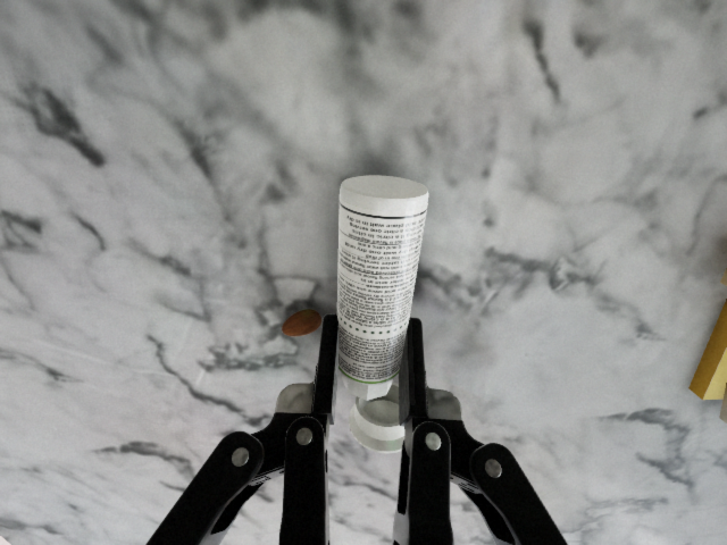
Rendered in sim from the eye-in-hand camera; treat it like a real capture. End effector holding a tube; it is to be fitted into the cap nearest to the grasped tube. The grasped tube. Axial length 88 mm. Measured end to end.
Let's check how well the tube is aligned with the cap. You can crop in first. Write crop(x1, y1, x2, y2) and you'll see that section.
crop(240, 190, 530, 480)
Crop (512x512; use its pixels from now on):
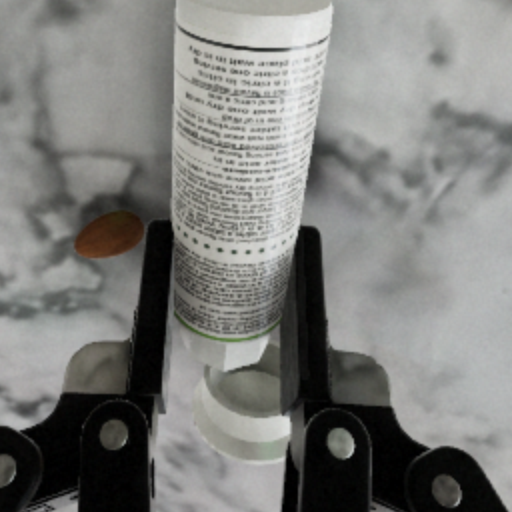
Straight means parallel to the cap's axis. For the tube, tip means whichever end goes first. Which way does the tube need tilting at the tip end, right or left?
Right
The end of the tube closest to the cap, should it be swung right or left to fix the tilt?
It should be swung right.
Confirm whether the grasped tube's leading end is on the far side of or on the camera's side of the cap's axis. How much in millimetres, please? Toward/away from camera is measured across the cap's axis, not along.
camera's side, 2.7 mm
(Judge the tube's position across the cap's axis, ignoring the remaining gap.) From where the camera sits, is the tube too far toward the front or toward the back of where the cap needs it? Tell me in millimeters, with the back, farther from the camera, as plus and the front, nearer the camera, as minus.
-2.7 mm
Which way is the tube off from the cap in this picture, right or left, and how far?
Left, 9.0 mm
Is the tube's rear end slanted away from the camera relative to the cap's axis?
no
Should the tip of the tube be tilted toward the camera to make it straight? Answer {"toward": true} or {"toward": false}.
{"toward": true}
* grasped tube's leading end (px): x=224, y=333
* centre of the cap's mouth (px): x=256, y=374
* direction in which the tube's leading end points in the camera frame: [-0.06, 0.87, 0.49]
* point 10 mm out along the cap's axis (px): x=258, y=345
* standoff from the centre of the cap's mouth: 15.8 mm
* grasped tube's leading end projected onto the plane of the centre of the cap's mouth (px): x=222, y=378
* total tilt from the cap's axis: 6 degrees
